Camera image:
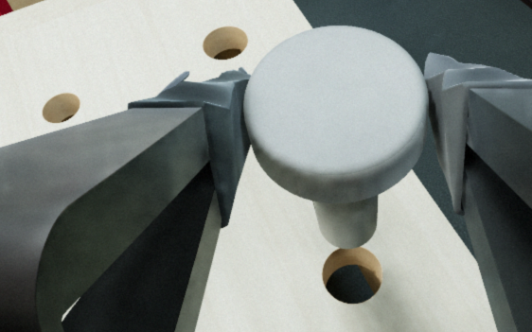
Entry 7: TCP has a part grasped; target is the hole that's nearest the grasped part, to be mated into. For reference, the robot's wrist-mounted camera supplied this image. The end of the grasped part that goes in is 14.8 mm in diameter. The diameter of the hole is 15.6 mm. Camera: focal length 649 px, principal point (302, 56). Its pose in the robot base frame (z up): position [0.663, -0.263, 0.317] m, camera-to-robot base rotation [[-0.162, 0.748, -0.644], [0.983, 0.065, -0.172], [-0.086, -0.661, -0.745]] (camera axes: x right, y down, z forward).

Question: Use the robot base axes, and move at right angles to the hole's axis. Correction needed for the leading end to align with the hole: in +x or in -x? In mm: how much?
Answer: 5.7 mm +x

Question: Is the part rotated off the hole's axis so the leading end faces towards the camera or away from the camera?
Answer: Away

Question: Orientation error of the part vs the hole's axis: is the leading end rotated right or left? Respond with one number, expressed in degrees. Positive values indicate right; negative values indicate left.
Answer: 1

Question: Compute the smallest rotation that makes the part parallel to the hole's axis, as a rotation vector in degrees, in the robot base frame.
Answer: [0, -3, 0]

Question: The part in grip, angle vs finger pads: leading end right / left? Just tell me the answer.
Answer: Right

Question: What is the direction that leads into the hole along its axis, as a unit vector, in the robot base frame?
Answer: [0.00, 0.00, -1.00]

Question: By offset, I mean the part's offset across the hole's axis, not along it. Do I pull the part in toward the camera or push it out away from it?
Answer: Pull it in toward the camera, 5.8 mm.

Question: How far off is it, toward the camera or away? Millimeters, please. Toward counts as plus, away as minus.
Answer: -5.8 mm
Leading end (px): (347, 221)
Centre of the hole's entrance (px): (352, 273)
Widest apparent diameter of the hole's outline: 60 px
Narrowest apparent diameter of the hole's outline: 57 px
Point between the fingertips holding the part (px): (336, 77)
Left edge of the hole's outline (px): (322, 275)
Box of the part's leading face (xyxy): [318, 194, 377, 249]
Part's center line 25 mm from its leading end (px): (342, 172)
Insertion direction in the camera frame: [0.09, 0.66, 0.75]
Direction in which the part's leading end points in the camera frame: [0.10, 0.62, 0.78]
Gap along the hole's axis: 17.7 mm
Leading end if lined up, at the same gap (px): (349, 243)
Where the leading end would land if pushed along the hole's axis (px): (350, 252)
